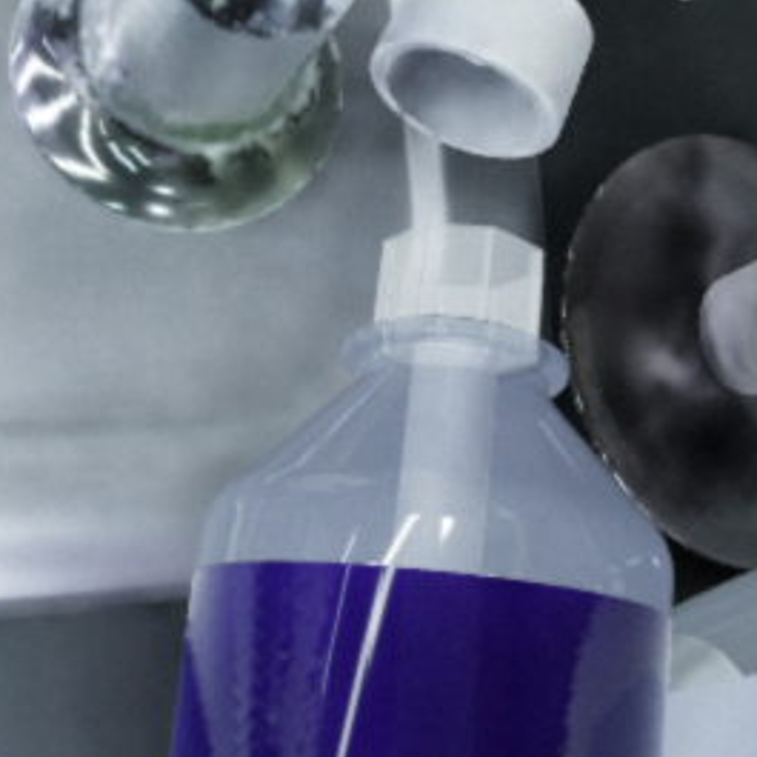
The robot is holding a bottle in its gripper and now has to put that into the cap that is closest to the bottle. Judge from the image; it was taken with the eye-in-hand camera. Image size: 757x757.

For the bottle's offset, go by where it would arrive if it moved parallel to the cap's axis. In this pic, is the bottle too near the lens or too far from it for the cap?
Too near

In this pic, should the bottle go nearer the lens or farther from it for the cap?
Farther

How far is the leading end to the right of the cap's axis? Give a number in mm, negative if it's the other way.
7.4

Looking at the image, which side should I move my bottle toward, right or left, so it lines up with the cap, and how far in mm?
Left, 7.4 mm

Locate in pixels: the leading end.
[465, 259]

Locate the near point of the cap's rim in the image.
[478, 60]

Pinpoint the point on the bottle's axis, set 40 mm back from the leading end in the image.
[429, 624]

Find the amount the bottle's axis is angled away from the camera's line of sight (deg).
65°

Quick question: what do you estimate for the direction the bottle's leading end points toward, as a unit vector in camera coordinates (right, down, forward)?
[0.09, -0.90, 0.43]

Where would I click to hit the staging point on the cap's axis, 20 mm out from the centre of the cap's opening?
[399, 243]

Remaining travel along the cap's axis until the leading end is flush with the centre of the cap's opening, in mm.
19.9 mm

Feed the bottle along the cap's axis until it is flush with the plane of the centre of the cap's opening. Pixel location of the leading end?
[524, 116]

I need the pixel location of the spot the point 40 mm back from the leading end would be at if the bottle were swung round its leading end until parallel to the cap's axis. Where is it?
[324, 599]
